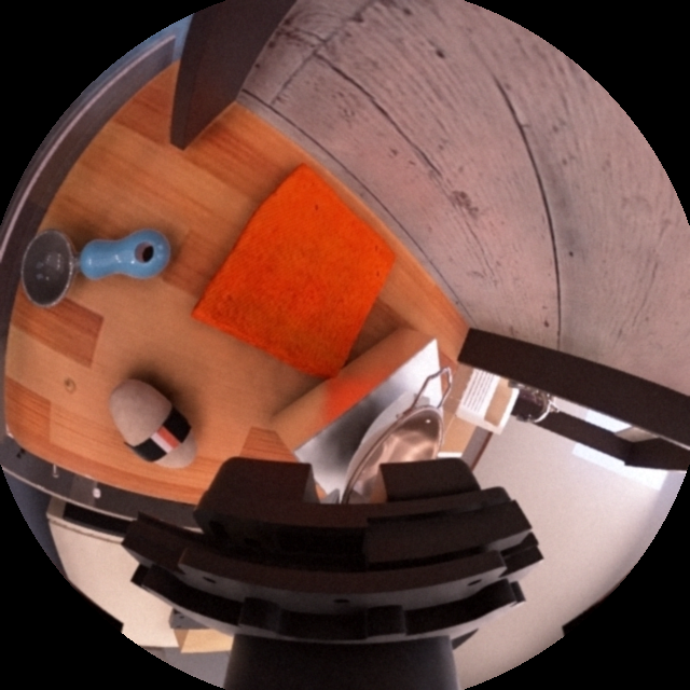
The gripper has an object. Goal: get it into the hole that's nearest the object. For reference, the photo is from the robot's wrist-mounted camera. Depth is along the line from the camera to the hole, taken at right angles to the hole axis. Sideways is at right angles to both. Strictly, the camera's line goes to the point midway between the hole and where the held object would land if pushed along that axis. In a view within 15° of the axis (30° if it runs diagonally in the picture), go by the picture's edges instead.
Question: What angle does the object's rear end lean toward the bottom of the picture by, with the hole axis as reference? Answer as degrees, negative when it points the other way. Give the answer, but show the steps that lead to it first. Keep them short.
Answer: Leading end at [370, 455]
10 mm back along its center line: [380, 462]
If it were straight, that would be at [379, 462]
The difference has a component of 0.9 px toward the top of the picture
At about 1.39 px/mm, that's 0.9 / 1.39 = 0.6 mm
Its rear end leans asin(0.6 / 10) = 3° that way, so its leading end points toward the bottom of the picture
So: -3
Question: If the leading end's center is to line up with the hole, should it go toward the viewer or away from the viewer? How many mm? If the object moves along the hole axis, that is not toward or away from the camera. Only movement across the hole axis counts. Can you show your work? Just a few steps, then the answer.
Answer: Leading end at [370, 455], hole at [396, 442]
Gap along the axis ≈ 3.8 mm
Pushed straight in, it lands at [367, 453]
Its miss has a component of 16.3 px toward the viewer
Scale that way ≈ 0.66 px/mm
Offset = 16.3 / 0.66 = 24.7 mm
So: 24.7 mm away
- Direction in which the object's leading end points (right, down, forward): [-0.63, -0.21, 0.75]
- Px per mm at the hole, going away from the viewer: 0.6
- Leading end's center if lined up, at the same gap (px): [399, 444]
